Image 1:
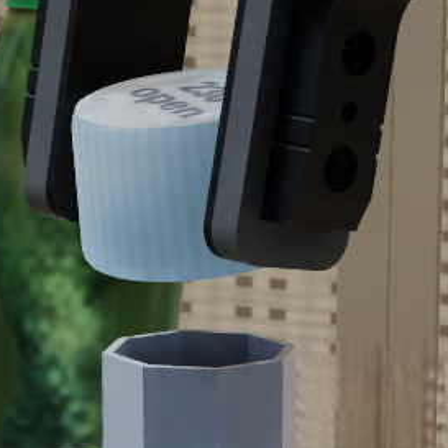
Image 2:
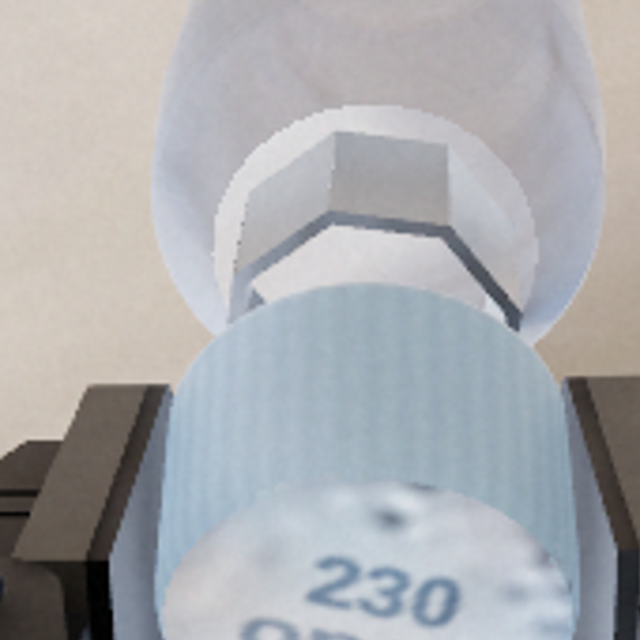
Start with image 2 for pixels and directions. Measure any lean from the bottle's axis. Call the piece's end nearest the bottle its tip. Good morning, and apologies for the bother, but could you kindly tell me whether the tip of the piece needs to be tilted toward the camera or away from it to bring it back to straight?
Away

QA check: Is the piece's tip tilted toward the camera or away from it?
The tip is tilted 9° toward the camera.

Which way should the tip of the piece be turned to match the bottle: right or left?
Right

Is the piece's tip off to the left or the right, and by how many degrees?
The left, 2°

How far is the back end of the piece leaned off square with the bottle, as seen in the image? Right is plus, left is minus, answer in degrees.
2°
